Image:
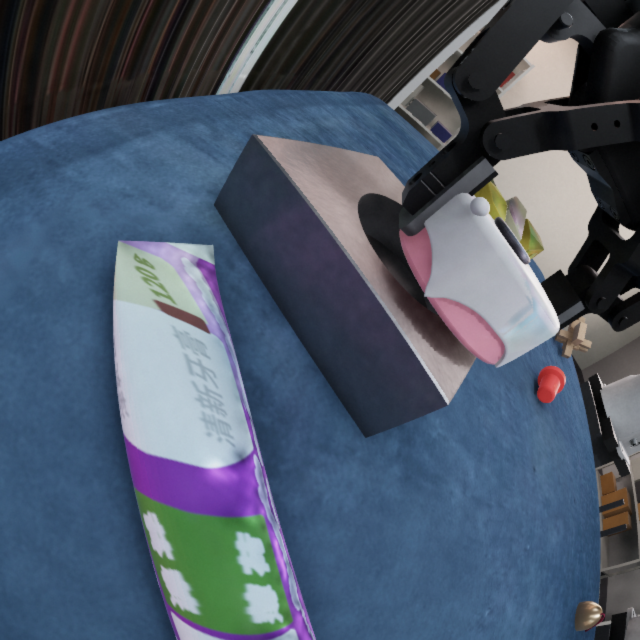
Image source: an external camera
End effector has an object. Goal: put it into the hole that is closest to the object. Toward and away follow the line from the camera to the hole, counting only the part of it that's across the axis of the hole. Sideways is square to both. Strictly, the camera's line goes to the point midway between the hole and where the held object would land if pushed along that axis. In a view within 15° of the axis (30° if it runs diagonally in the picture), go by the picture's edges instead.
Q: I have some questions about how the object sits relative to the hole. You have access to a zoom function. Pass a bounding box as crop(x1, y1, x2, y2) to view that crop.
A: crop(210, 130, 590, 510)
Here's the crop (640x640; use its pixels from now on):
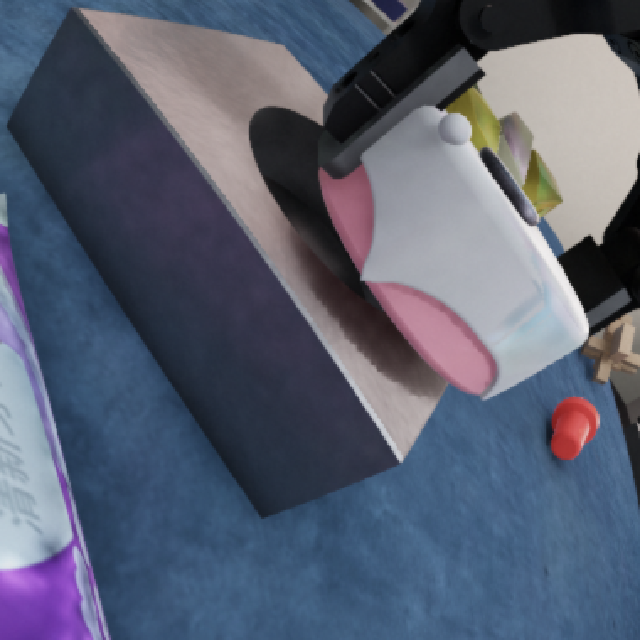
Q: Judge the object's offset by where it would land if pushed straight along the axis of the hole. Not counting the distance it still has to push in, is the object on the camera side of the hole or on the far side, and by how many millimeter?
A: On the camera side, 15.6 mm.
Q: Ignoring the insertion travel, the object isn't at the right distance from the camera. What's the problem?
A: It's too close to the camera.
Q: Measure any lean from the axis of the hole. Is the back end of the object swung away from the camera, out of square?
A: Yes
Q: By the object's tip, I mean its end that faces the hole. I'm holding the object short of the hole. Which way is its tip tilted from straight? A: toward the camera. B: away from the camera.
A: A
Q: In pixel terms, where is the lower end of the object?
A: [410, 270]
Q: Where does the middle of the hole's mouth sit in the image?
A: [352, 205]
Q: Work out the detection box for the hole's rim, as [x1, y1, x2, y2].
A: [249, 106, 434, 320]
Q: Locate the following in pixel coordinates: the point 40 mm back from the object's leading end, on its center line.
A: [545, 172]
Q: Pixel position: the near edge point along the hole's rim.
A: [297, 233]
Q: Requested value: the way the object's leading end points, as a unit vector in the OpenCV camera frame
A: [-0.62, 0.51, 0.60]
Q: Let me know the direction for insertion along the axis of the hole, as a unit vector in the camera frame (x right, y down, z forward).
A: [-0.56, 0.49, 0.67]
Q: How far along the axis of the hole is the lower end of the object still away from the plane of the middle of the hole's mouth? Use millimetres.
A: 7.9 mm
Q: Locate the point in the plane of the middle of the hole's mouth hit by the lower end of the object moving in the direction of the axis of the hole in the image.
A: [385, 287]
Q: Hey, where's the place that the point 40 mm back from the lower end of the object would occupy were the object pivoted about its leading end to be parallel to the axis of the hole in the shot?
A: [545, 171]
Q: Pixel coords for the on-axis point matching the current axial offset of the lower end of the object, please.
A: [373, 187]
